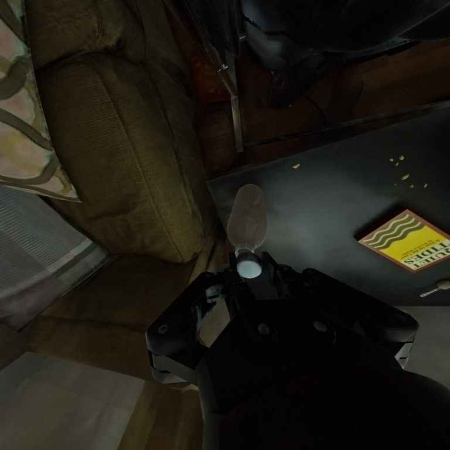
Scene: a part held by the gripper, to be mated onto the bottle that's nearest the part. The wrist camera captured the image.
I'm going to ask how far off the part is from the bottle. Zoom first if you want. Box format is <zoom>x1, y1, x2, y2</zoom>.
<zoom>210, 210, 310, 310</zoom>
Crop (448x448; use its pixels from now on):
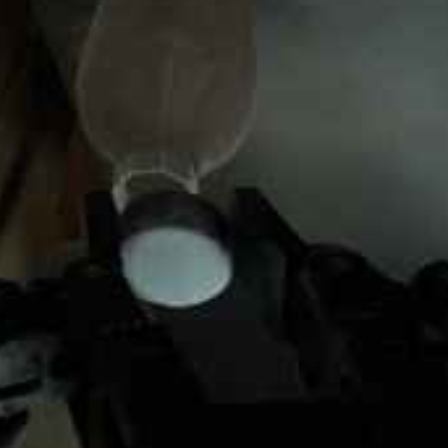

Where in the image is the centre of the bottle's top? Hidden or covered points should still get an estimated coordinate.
(154, 199)

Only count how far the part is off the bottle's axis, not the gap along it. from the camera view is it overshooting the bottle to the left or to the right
to the right

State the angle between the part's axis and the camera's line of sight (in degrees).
45 degrees

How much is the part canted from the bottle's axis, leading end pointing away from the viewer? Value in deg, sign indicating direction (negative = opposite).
3

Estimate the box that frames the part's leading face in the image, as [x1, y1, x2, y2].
[116, 188, 230, 270]

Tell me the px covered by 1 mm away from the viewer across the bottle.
2.5

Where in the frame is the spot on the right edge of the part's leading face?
(230, 237)

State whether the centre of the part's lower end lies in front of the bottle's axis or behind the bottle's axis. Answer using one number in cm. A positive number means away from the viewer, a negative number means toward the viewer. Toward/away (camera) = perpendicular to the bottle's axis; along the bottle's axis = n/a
-0.06

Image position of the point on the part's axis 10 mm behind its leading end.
(171, 259)

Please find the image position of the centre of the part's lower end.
(172, 231)

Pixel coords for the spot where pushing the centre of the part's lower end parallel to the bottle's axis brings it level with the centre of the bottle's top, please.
(173, 200)

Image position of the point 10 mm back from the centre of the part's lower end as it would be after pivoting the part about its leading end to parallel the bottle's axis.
(171, 261)
